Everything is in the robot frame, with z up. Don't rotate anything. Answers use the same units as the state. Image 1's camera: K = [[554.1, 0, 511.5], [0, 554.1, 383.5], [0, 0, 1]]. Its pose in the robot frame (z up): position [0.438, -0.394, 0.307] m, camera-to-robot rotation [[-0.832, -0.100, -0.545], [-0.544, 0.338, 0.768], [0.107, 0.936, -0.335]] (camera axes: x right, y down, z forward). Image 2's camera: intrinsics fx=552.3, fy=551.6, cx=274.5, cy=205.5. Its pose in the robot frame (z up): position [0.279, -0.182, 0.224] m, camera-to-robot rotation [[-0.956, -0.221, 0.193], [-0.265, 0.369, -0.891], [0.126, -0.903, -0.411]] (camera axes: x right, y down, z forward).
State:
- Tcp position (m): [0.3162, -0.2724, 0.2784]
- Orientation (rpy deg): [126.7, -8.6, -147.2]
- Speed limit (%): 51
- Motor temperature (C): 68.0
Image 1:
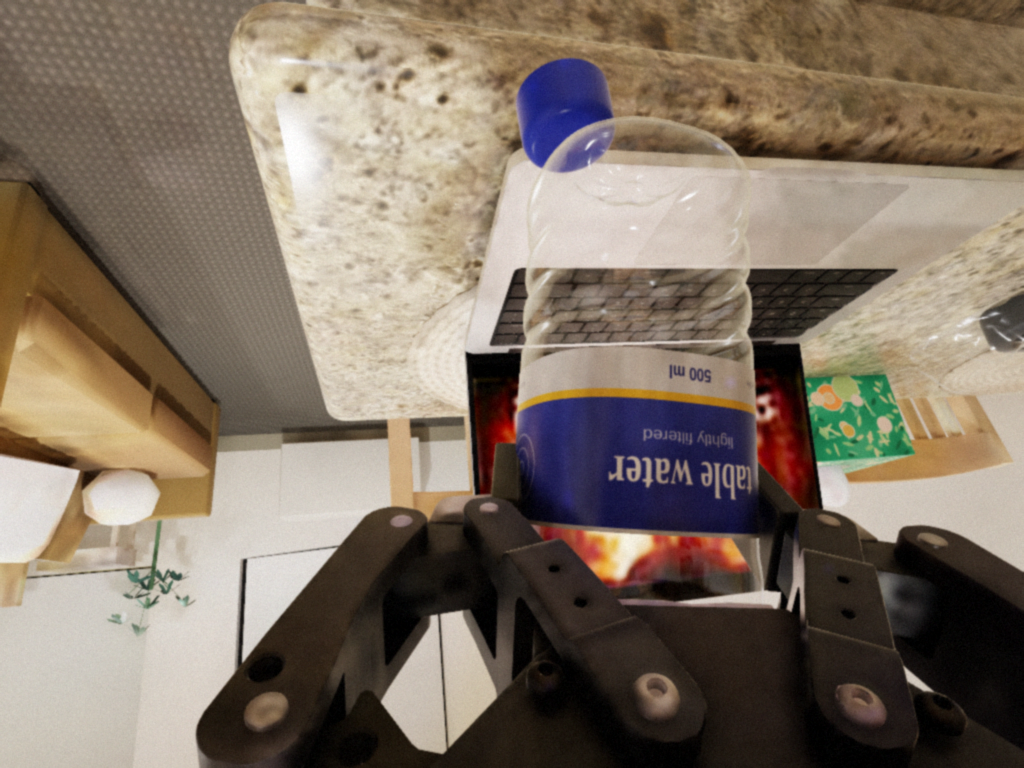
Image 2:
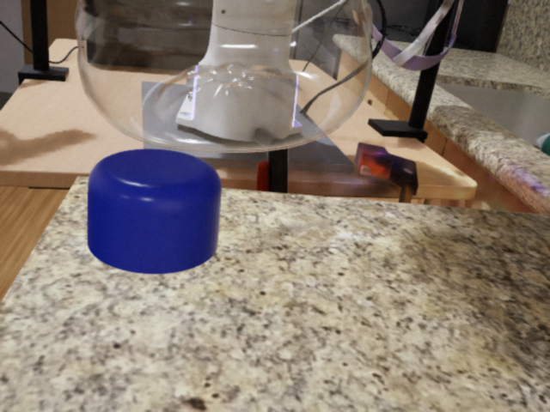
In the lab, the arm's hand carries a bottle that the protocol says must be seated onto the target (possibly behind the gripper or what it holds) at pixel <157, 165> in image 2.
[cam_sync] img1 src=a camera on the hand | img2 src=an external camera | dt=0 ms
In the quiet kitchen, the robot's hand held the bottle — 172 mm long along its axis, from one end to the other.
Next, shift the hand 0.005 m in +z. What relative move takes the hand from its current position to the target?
[0.0000, 0.0000, 0.0050]

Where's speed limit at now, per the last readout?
51%
